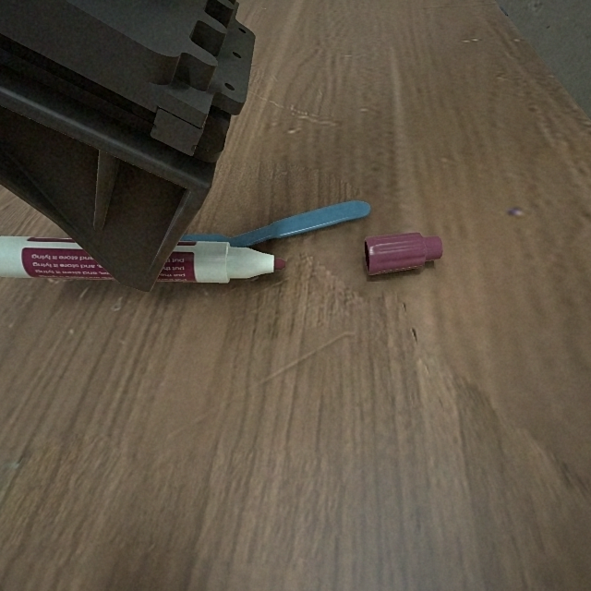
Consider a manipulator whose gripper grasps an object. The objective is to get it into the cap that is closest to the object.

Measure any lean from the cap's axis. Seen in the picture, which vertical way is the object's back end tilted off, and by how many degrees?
Up, 9°
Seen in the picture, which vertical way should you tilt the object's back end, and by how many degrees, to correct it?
Down, 9°
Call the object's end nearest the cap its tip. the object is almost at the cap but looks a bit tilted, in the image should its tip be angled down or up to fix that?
its tip should be angled up.
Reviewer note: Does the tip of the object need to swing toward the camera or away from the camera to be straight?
The tip needs to swing 9° toward the camera.
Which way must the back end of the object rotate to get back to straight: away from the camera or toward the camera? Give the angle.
Away from the camera, 9°
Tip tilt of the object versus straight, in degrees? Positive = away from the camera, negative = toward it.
+9°
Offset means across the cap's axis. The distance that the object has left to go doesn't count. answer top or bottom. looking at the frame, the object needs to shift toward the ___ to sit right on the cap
bottom
